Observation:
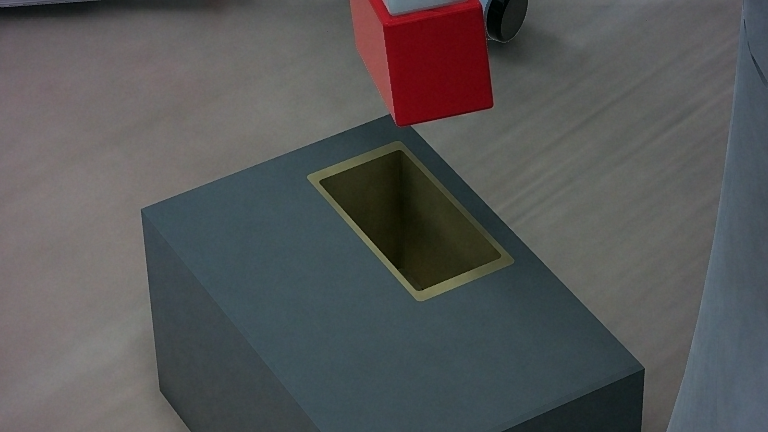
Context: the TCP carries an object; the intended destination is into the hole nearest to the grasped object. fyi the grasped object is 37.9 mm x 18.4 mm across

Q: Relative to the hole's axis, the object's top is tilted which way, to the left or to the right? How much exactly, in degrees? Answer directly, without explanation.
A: 5.9° left

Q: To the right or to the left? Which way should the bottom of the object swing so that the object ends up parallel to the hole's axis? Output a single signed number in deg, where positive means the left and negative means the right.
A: +5.9

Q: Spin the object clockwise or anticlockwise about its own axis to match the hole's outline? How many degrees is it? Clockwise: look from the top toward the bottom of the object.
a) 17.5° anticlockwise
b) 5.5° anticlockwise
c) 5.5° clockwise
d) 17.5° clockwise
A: a

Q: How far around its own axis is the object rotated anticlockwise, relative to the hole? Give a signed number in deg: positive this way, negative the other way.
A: -17.5

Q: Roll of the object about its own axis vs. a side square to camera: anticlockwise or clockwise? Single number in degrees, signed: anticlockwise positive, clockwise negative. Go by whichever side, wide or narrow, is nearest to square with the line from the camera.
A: +9.7

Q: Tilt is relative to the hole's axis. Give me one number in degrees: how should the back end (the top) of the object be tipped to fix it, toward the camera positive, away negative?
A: +12.5°

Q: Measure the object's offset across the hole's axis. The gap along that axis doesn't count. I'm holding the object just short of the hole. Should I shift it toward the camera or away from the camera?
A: I should shift it away from the camera.

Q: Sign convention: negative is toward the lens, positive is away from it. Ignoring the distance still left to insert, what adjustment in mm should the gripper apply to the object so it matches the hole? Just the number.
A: 1.2

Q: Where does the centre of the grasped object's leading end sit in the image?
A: (423, 78)

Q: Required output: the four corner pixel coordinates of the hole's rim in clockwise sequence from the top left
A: (317, 181), (400, 148), (503, 256), (417, 292)

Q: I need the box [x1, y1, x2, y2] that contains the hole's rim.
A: [317, 148, 503, 292]

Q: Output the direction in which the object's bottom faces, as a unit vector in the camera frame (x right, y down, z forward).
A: [0.12, 0.88, 0.47]

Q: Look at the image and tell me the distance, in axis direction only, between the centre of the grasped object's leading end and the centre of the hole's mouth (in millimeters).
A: 35.5

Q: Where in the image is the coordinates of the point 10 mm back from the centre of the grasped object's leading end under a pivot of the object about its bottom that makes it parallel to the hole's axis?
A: (422, 35)

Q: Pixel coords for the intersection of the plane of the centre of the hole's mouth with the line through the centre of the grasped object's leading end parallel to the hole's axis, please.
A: (425, 221)

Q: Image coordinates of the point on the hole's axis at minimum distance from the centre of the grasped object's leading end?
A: (406, 74)
